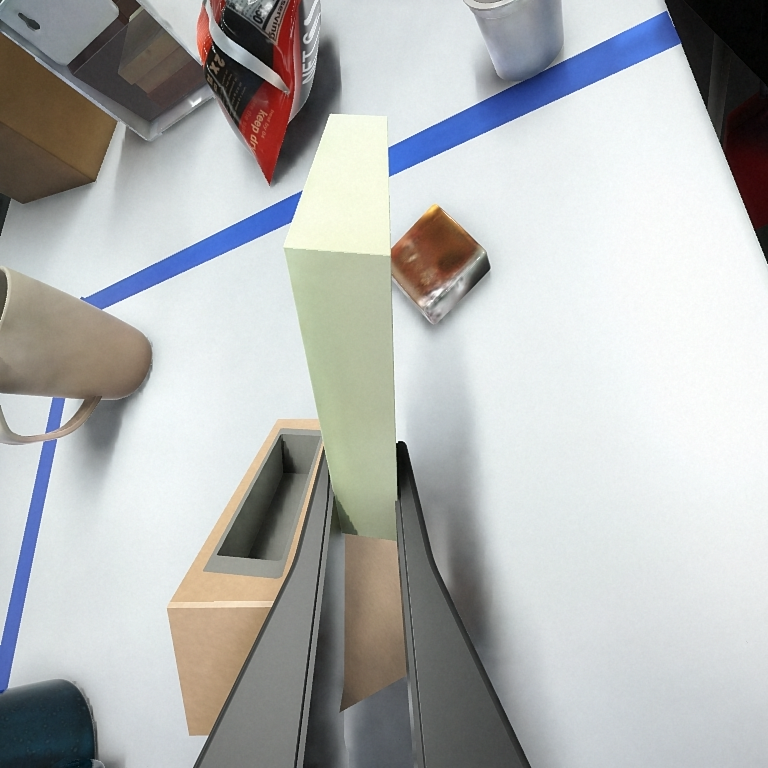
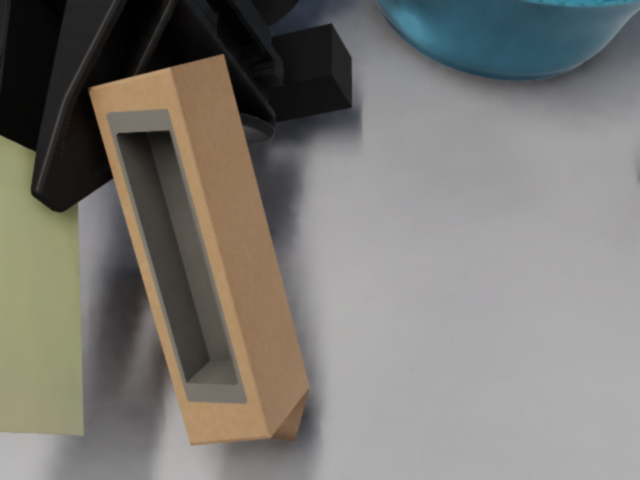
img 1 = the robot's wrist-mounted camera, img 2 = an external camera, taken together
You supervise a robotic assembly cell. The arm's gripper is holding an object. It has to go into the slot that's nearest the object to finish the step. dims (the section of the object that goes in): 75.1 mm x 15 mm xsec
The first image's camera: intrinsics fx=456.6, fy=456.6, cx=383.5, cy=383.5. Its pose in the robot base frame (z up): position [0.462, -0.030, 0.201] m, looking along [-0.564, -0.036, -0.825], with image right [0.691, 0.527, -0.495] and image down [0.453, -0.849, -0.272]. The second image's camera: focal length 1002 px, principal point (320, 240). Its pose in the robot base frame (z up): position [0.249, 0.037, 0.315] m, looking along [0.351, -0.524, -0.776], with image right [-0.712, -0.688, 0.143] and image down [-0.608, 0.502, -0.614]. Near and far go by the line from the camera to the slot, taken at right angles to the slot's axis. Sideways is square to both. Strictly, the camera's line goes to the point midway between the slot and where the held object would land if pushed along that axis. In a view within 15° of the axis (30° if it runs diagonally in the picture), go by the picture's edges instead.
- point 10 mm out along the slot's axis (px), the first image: (278, 452)
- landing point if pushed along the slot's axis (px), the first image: (372, 479)
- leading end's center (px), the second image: (58, 298)
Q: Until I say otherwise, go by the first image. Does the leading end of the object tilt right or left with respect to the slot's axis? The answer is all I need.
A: right
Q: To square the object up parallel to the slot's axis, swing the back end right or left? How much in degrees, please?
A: right, 3 degrees
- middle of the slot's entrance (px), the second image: (178, 261)
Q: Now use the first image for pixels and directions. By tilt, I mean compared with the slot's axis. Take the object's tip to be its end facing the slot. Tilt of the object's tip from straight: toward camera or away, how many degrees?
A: Away, 26°
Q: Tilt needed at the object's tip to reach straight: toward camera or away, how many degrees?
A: Toward, 26°
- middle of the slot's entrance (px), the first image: (280, 481)
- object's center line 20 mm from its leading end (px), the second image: (10, 289)
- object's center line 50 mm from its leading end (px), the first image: (369, 286)
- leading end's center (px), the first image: (372, 429)
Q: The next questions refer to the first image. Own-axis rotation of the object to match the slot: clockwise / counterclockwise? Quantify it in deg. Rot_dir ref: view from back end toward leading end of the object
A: 0 degrees
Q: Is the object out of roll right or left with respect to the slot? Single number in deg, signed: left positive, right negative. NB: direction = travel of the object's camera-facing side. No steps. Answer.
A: 0
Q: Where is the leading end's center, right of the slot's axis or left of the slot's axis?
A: right
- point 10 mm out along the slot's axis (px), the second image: (162, 271)
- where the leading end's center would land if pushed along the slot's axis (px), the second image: (90, 279)
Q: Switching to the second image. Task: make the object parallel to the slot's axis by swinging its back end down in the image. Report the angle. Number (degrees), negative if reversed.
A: 24
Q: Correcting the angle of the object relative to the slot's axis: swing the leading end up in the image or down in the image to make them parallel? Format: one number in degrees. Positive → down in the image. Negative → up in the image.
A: -24
